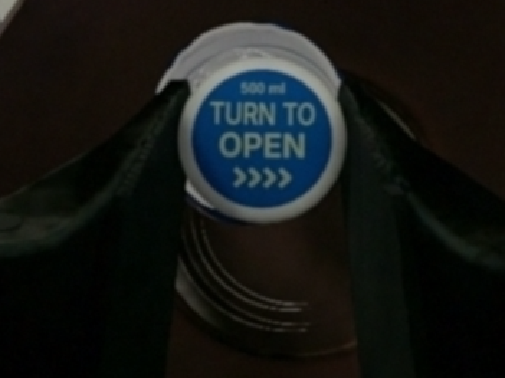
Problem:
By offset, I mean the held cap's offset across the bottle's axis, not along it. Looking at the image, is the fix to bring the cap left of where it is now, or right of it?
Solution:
The fix is to bring it left.
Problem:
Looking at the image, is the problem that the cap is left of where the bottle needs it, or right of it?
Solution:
It's right of it.
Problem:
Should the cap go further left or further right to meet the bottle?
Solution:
left
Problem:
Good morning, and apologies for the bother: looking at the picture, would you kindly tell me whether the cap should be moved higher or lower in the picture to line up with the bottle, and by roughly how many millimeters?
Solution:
Higher, by 12.7 mm
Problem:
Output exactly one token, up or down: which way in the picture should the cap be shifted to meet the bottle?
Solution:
up
